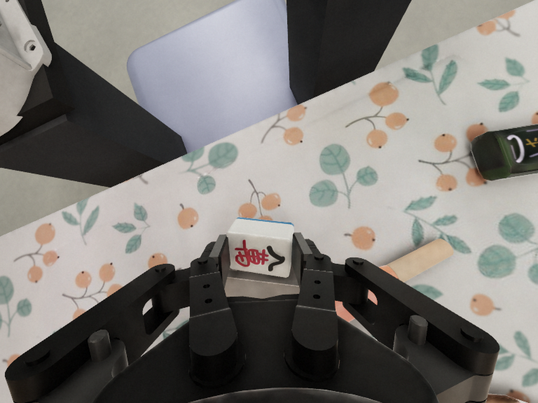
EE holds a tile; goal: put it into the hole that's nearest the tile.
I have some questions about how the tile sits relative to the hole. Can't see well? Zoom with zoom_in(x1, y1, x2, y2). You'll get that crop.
zoom_in(210, 200, 340, 330)
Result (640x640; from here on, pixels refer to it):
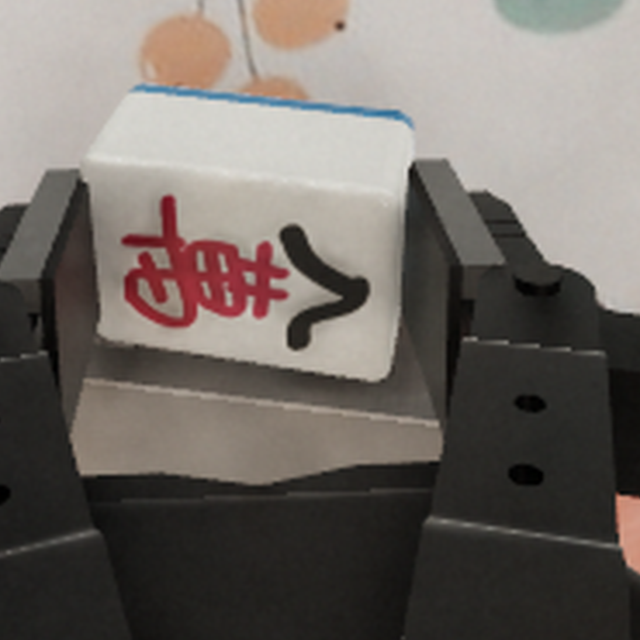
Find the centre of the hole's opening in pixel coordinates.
[253, 309]
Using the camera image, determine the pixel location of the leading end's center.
[255, 314]
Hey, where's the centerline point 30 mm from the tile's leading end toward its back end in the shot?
[252, 145]
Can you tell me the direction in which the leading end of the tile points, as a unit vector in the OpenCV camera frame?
[0.00, 0.90, 0.43]
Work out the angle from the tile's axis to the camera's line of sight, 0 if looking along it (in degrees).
48.7°
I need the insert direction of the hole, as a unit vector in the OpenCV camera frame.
[-0.02, 0.91, 0.42]
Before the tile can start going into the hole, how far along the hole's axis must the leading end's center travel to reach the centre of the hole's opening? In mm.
1.3 mm
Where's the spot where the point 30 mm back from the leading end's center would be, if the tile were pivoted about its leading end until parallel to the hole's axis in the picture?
[257, 144]
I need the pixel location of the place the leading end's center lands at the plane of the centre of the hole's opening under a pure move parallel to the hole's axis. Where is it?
[255, 320]
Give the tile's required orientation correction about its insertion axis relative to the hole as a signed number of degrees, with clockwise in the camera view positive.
-3.9°
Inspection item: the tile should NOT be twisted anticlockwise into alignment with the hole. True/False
False
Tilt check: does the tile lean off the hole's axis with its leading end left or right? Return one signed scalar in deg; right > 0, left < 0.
1.3
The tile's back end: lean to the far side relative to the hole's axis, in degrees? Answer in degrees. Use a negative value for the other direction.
-0.7
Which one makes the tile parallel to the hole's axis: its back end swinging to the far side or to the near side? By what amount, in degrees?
far side, 0.7°
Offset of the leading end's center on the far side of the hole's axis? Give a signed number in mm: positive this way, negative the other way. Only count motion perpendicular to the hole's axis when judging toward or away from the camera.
-2.7
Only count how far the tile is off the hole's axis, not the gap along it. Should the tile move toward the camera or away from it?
away
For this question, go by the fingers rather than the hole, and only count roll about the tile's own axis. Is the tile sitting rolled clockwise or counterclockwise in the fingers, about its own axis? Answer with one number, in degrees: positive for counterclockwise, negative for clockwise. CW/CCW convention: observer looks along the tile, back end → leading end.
-15.0
